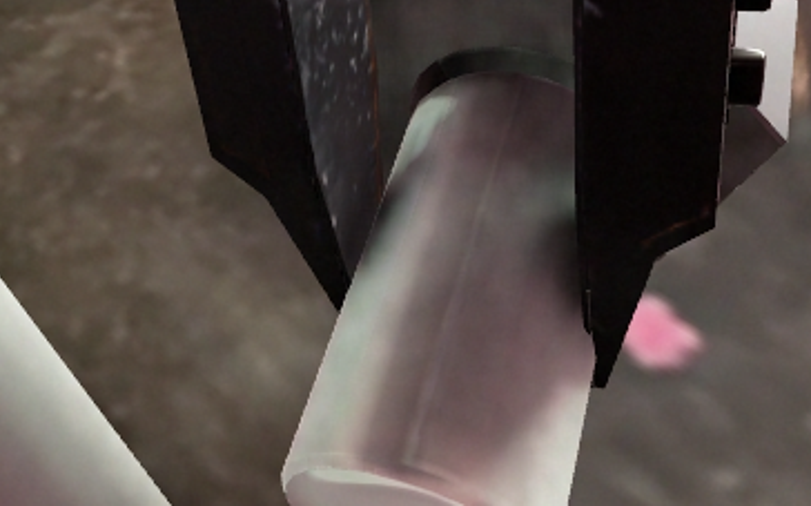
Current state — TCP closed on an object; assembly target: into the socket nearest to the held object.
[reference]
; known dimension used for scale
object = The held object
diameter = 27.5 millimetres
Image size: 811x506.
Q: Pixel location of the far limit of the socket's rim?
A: [502, 190]

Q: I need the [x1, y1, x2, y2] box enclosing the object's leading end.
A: [413, 66, 633, 211]

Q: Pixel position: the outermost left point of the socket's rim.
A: [409, 96]

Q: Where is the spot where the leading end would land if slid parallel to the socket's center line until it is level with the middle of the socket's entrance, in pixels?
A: [522, 134]

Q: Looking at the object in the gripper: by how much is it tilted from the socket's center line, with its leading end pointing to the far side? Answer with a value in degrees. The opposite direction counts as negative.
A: 0

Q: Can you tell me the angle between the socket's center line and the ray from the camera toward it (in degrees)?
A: 51

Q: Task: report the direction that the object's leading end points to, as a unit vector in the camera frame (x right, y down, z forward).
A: [0.36, -0.71, 0.61]

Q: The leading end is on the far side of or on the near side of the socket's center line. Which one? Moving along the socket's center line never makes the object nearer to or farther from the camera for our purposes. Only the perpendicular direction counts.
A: Far side

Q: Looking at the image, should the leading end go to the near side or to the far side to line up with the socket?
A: Near side

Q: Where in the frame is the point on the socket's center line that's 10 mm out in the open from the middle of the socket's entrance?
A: [502, 187]

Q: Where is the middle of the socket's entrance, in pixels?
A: [519, 126]

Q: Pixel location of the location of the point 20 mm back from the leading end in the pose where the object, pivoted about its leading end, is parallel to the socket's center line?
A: [484, 273]

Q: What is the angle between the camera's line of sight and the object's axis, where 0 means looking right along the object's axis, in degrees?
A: 51

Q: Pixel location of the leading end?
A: [519, 142]

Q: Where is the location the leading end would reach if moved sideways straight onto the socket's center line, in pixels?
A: [517, 134]
